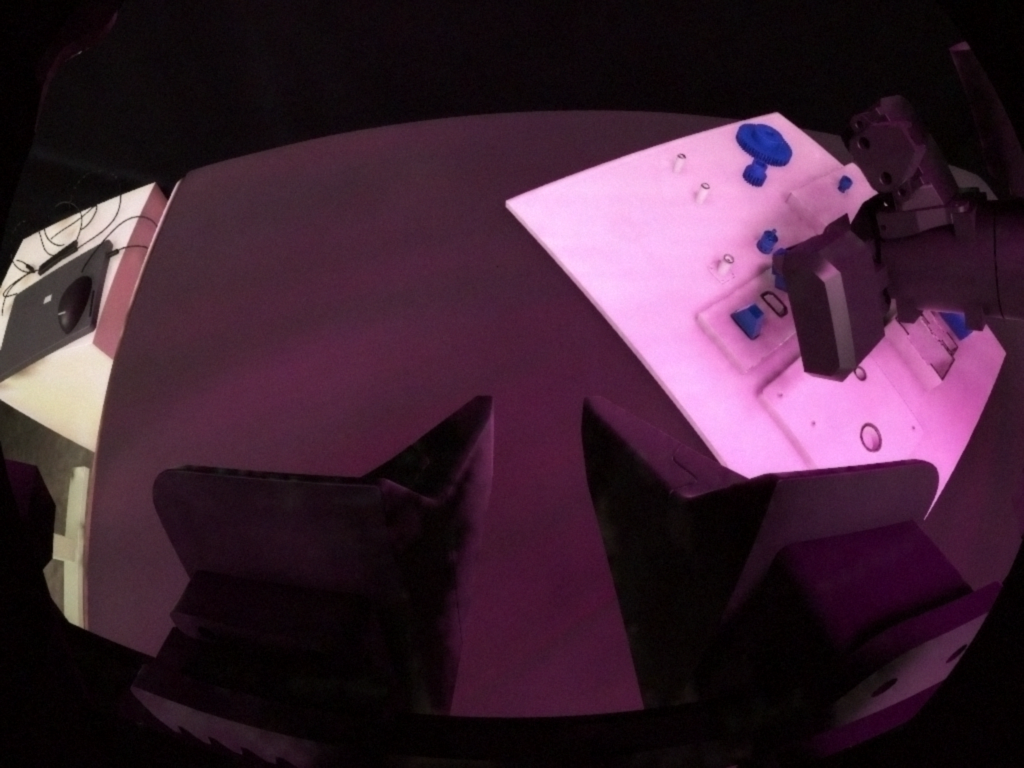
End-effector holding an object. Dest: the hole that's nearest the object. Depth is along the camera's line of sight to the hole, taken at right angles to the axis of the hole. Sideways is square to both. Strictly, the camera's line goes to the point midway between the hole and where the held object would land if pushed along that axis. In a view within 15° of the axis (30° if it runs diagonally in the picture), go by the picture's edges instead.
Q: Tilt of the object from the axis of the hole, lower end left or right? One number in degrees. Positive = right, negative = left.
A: 26

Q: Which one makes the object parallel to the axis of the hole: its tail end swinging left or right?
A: Right

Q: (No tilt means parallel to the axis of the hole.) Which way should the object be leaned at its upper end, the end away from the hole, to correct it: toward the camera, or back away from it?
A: Toward the camera

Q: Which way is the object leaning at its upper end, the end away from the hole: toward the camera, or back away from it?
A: Back away from it

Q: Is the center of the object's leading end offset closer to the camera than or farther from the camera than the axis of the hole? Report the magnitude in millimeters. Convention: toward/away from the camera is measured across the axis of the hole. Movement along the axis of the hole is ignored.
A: 0.9 mm closer

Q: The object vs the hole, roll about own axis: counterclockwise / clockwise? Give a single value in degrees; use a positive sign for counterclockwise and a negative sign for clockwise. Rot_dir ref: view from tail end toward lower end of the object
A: 5
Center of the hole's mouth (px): [775, 303]
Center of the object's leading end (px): [786, 289]
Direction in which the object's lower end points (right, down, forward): [0.23, 0.73, 0.64]
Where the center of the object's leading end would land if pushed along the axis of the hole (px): [775, 304]
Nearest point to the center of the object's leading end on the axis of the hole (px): [787, 288]
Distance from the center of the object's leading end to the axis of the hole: 0.9 mm
